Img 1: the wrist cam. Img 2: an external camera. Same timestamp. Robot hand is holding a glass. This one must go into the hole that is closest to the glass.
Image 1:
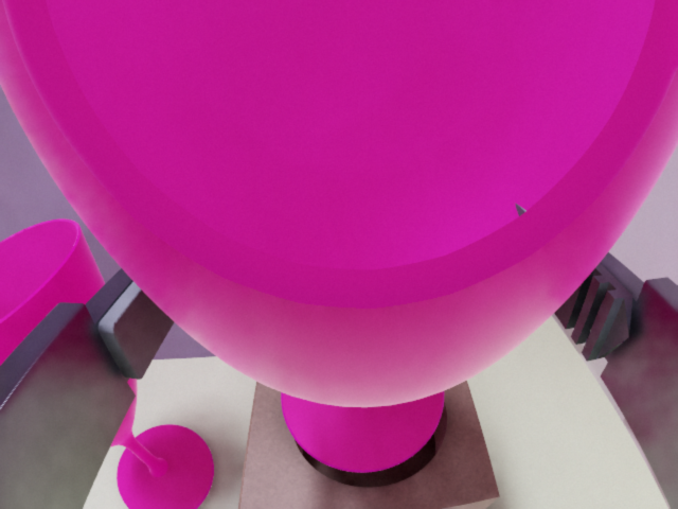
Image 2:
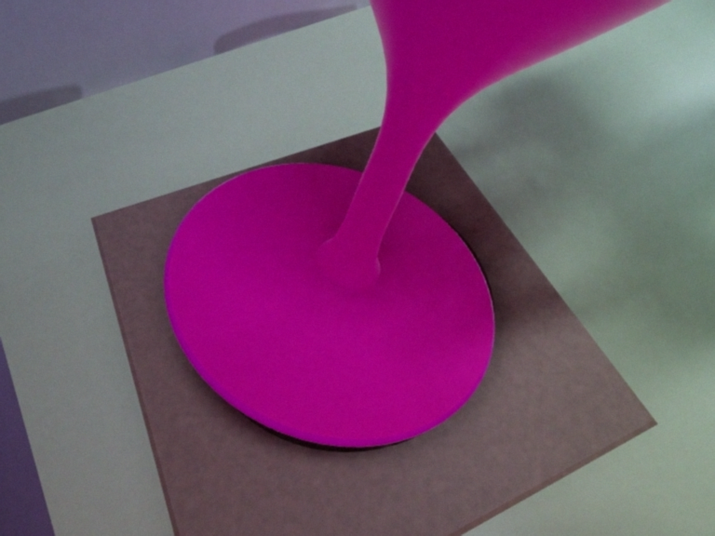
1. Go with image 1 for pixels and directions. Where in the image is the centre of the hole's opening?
[369, 414]

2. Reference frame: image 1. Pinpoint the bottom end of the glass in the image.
[362, 392]

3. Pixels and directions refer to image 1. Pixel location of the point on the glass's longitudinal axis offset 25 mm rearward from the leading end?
[362, 373]

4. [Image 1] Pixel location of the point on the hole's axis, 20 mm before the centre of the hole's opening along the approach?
[369, 393]

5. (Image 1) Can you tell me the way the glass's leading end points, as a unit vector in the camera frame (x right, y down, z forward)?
[0.06, 0.65, 0.76]

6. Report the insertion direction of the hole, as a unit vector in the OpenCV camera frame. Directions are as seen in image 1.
[0.06, 0.82, 0.56]

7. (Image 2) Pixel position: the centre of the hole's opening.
[347, 298]

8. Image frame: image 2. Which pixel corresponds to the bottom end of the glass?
[340, 282]

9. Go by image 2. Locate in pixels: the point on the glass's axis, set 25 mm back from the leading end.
[372, 208]

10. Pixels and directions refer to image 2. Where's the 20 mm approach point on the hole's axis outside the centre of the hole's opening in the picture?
[348, 257]

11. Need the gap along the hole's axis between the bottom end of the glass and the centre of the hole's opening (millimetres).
15.8

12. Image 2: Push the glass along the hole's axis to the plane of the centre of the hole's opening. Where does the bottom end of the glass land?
[339, 313]

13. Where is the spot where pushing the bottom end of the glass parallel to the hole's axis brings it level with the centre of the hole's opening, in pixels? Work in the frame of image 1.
[362, 408]

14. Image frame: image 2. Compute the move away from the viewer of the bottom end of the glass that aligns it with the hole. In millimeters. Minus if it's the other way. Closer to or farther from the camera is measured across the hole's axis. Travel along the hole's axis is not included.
4.2

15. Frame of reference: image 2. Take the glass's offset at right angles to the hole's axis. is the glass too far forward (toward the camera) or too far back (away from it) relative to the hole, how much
too far forward, 4.2 mm

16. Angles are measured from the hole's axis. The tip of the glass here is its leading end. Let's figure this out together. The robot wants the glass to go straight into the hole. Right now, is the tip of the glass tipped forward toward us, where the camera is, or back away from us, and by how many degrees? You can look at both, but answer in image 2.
Forward toward us, 6.7 degrees.

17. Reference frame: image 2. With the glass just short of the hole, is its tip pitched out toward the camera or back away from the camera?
Out toward the camera

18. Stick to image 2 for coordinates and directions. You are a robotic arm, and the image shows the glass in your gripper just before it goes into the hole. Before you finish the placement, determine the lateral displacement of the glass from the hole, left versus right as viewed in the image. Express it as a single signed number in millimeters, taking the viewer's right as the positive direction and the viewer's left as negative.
-1.8 mm

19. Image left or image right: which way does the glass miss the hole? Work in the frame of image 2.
Image left

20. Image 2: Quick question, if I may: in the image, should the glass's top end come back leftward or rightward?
It should come back 13.9° leftward.

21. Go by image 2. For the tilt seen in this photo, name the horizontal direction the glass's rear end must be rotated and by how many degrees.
Left, 13.9°
